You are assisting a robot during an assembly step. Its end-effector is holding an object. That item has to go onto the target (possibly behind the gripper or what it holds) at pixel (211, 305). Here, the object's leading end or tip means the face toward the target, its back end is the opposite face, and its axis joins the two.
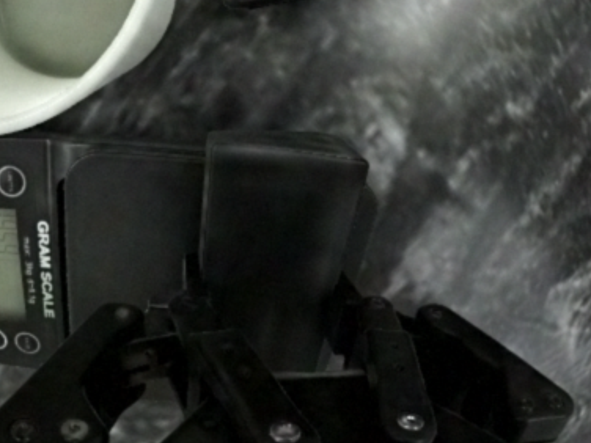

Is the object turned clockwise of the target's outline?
No.

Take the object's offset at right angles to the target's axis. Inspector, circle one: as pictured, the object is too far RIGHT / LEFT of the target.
Right

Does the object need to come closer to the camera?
No.

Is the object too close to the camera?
Yes.
